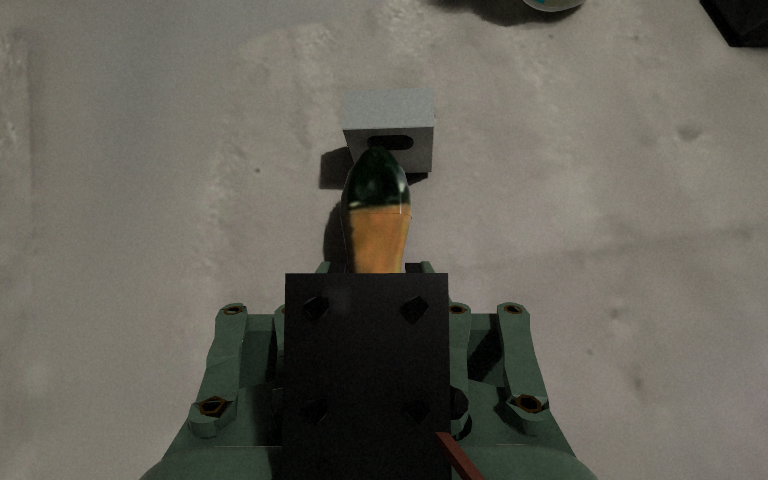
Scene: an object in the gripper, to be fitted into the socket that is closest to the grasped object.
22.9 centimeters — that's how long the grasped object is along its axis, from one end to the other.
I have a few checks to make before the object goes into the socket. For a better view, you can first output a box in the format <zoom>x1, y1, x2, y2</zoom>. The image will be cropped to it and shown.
<zoom>260, 80, 480, 300</zoom>
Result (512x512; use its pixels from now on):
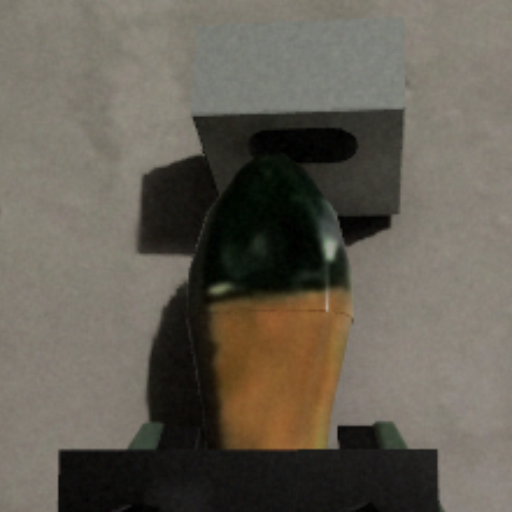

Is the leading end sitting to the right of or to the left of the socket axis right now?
Left

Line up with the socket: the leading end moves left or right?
Right

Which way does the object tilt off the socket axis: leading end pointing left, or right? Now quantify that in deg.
1° left

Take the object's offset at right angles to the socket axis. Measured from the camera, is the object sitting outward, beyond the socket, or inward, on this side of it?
Outward

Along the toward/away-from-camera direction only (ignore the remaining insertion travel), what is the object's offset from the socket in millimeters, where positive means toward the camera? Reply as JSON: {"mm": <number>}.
{"mm": -1.5}

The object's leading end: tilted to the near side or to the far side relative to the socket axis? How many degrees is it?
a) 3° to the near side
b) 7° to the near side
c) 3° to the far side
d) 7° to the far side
a

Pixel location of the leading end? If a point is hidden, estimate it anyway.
(272, 154)

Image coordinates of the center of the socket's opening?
(302, 146)

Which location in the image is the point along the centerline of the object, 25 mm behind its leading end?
(270, 253)

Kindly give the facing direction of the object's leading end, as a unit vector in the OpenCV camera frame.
[0.02, -0.97, 0.25]

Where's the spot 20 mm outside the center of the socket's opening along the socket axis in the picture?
(300, 223)

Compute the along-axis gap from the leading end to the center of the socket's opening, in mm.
1.2

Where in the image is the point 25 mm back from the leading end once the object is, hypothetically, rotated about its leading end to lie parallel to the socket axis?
(269, 250)

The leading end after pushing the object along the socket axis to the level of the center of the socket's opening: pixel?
(272, 149)
